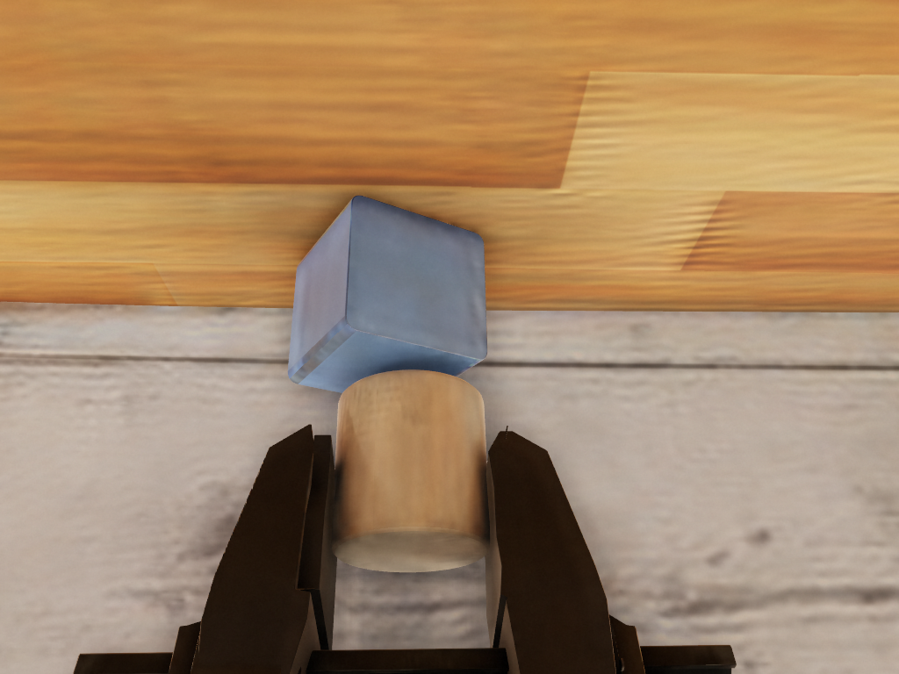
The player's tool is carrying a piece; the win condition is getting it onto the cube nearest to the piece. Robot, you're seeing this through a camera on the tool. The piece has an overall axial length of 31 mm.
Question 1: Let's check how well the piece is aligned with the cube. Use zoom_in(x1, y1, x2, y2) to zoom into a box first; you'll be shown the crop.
zoom_in(190, 220, 640, 670)
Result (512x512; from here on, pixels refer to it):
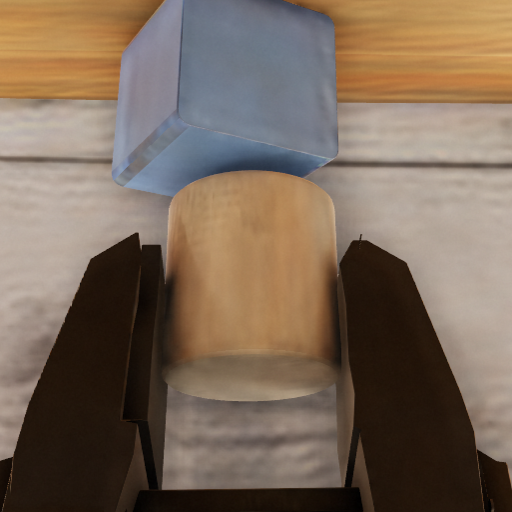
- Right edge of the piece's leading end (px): [333, 206]
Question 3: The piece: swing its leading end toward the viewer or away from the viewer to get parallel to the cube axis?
Toward
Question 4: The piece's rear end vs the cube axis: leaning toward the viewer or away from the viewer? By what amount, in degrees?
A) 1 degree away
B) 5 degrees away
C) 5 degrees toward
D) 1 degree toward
C
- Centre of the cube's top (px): [221, 173]
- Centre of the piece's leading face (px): [252, 205]
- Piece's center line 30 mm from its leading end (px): [252, 376]
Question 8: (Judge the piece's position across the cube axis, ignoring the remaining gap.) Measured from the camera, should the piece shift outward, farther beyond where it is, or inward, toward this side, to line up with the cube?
Inward
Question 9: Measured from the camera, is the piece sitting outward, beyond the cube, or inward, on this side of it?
Outward
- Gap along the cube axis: 4.3 mm
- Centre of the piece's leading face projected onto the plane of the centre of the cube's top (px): [252, 183]
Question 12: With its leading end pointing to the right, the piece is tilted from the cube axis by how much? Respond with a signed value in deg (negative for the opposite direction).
-1
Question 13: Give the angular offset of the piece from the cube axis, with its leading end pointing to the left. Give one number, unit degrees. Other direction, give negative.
1
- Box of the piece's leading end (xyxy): [169, 167, 333, 239]
